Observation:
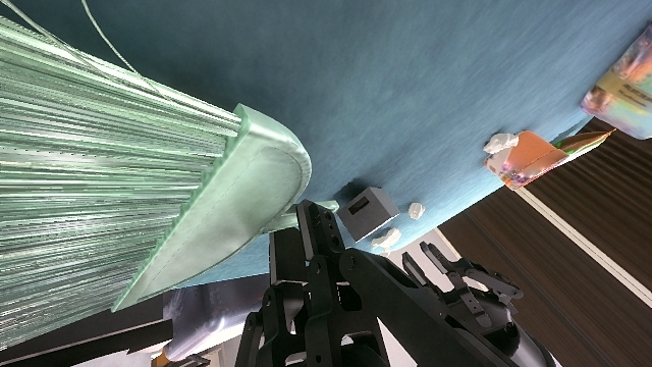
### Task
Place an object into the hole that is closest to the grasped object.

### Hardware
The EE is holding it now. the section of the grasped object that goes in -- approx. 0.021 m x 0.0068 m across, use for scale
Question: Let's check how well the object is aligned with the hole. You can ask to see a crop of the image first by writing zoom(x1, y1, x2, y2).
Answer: zoom(280, 170, 390, 280)
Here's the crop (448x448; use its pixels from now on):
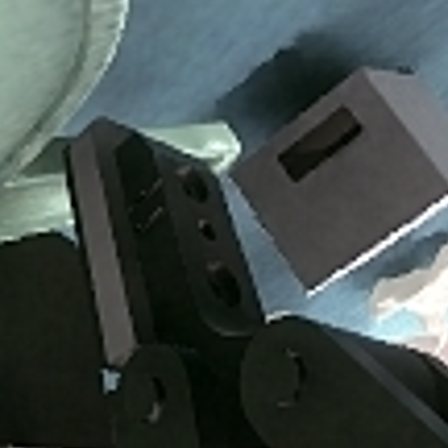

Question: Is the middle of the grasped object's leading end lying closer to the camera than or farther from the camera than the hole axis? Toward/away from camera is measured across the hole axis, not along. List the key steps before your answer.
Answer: Leading end at (216, 156), hole at (319, 144)
Gap along the axis ≈ 26.5 mm
Pushed straight in, it lands at (262, 150)
Its miss has a component of 57.3 px farther from the camera
Scale that way ≈ 3.82 px/mm
Offset = 57.3 / 3.82 = 15.0 mm
=> farther

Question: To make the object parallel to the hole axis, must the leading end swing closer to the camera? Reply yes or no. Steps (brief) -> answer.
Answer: If it were straight, the object would be seen about 26° from end-on
It's seen about 29° from end-on
Its back end leans 29 - 26 = 3° farther from the camera, so its leading end points closer to the camera
=> no

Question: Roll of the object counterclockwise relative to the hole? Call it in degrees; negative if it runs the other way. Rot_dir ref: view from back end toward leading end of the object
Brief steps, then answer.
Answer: Across its leading end, its midline runs from (208, 143) to (224, 169)
Matched to the hole, that would run from (208, 144) to (224, 169)
So it's rolled about 1° clockwise
=> -1
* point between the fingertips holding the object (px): (77, 229)
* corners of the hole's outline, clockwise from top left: (275, 157), (344, 103), (365, 130), (294, 184)
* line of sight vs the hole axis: 19°
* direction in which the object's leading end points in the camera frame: [0.51, 0.02, 0.86]
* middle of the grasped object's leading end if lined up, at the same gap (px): (279, 149)
